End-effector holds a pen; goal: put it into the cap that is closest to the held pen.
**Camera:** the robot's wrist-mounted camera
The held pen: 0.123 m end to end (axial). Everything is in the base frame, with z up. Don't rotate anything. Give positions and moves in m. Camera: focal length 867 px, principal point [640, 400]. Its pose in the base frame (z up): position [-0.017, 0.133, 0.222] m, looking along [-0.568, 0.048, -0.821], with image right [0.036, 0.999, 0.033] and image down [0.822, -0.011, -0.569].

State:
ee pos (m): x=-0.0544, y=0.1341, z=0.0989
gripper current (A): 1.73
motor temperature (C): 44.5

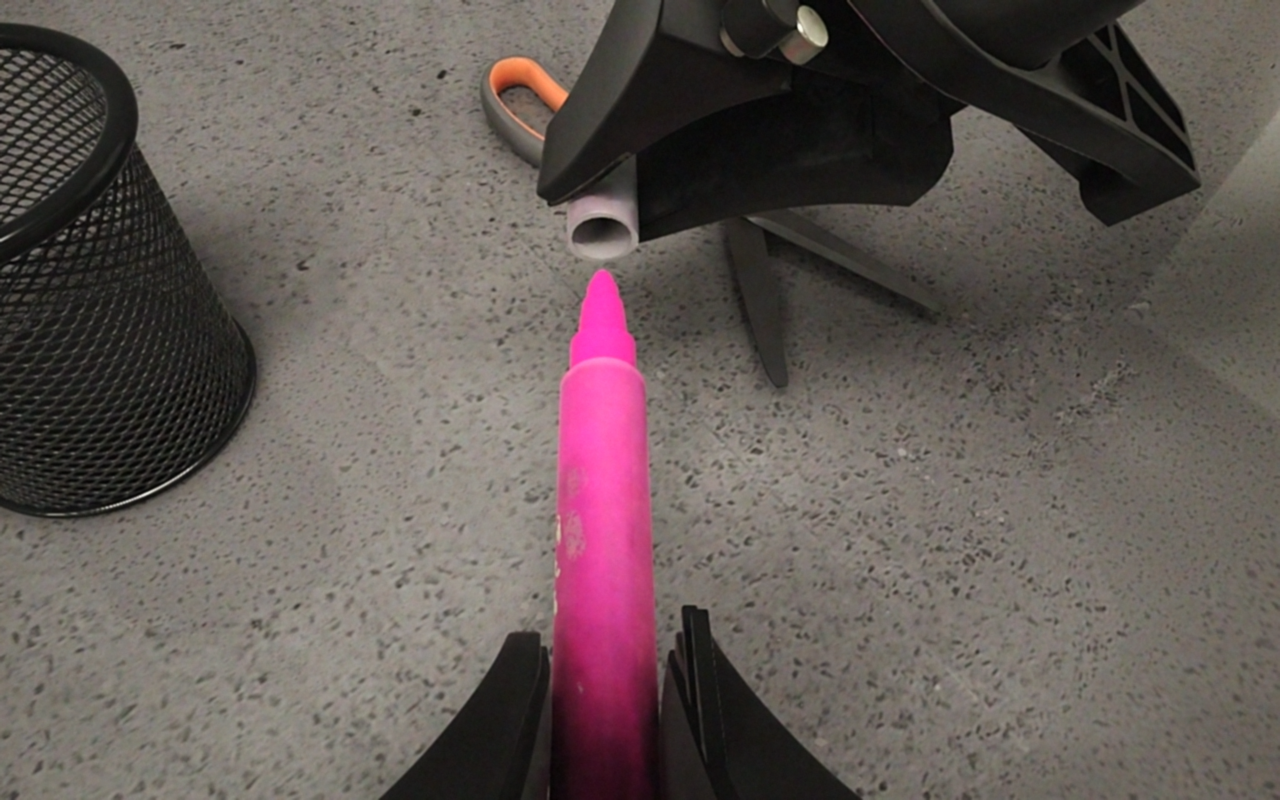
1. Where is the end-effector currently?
x=-0.0544, y=0.1341, z=0.0989
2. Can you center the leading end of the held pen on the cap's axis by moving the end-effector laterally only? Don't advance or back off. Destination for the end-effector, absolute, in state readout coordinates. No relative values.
x=-0.0547, y=0.1341, z=0.0908
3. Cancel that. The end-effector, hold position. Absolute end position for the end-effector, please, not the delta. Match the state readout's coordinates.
x=-0.0544, y=0.1341, z=0.0989
